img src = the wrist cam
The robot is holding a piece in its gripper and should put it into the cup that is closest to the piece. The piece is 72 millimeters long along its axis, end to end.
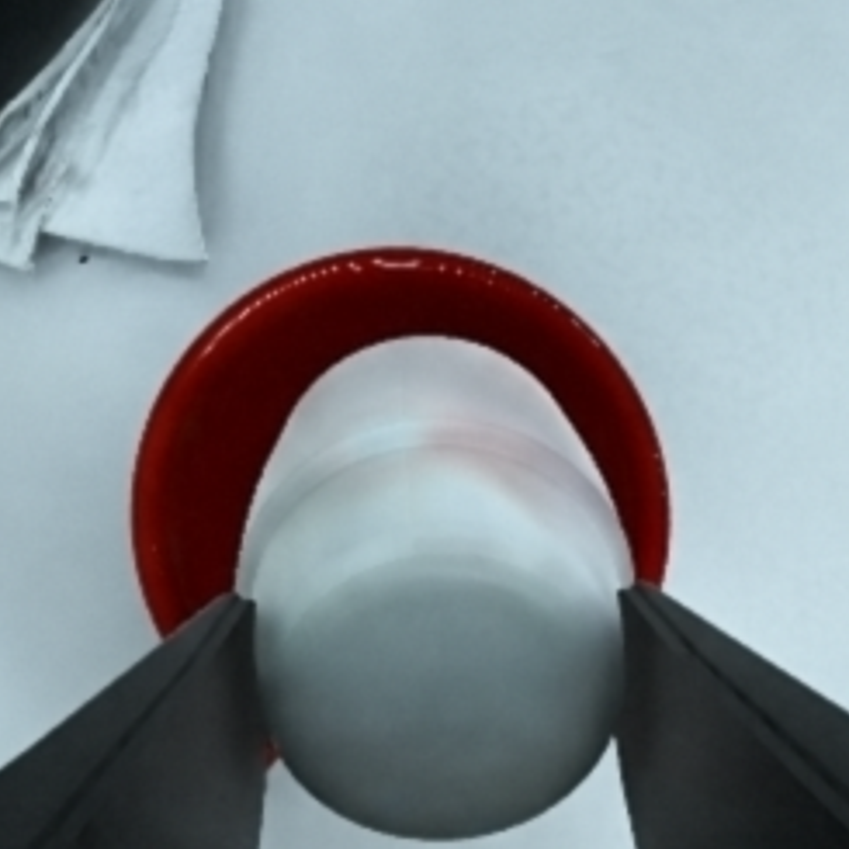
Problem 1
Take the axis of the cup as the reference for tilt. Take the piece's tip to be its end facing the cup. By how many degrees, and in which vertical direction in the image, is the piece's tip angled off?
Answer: 27° up

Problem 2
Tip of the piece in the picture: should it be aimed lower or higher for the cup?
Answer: lower

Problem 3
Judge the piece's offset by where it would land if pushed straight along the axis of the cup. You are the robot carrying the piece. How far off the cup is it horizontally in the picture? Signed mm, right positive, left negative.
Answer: +4.2 mm

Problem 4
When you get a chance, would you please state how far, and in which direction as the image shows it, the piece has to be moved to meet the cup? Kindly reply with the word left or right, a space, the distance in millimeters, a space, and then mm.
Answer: left 4.2 mm

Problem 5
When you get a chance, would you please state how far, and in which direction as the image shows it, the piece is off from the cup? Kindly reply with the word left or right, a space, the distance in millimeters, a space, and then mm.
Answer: right 4.2 mm

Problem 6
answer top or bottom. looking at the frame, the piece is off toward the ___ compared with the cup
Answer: top

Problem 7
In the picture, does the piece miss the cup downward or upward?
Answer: It misses upward in the picture.
